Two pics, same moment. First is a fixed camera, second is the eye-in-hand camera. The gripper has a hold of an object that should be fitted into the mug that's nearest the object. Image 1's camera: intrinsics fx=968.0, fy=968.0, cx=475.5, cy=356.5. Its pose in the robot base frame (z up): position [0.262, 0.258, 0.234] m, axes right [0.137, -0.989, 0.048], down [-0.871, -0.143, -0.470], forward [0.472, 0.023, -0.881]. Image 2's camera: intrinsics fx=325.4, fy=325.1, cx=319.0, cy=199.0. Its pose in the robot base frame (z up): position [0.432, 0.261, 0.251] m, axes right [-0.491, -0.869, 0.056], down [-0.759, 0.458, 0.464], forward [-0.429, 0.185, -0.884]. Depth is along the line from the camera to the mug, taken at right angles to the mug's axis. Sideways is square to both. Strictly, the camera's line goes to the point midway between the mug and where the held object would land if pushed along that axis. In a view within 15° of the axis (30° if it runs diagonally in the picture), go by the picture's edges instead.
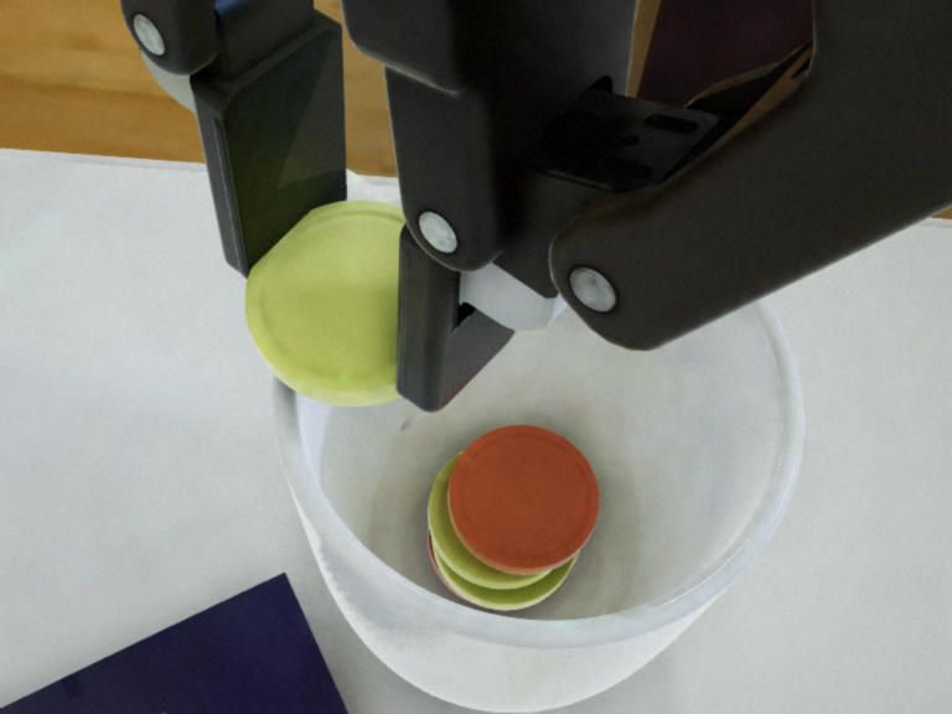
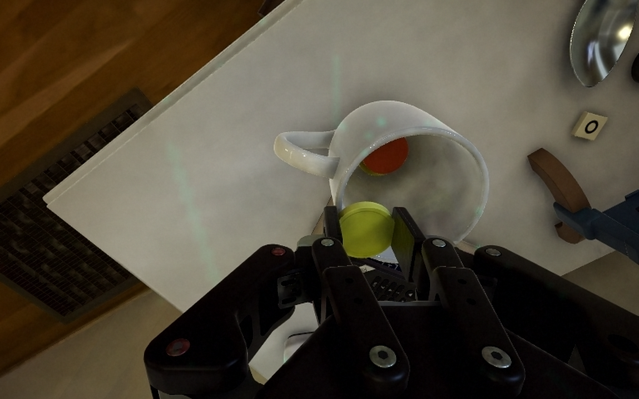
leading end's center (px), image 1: (359, 309)
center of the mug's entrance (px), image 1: (539, 375)
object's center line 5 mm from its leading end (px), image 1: (356, 292)
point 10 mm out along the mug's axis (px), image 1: (547, 344)
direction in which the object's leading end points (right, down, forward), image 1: [0.01, 0.44, 0.90]
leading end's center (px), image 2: (363, 227)
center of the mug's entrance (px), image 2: (412, 203)
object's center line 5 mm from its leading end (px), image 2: (364, 233)
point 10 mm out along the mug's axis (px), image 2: (418, 212)
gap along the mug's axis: 5.5 mm
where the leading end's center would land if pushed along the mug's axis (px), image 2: (361, 222)
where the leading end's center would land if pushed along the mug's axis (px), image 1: (362, 327)

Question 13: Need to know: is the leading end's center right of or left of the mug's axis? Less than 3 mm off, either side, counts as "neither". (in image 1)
left

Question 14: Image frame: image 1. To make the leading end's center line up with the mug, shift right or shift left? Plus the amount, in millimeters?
right, 28.1 mm

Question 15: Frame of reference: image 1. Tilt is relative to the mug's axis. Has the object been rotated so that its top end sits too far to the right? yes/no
no

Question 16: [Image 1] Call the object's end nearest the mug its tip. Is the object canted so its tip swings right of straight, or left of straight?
Right

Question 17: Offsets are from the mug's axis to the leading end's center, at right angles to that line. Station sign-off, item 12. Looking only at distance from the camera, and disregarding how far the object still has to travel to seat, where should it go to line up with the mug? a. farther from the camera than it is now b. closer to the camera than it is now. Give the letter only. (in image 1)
b

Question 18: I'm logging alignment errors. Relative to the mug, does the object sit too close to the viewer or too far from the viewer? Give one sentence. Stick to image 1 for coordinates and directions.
It sits too far from the viewer.
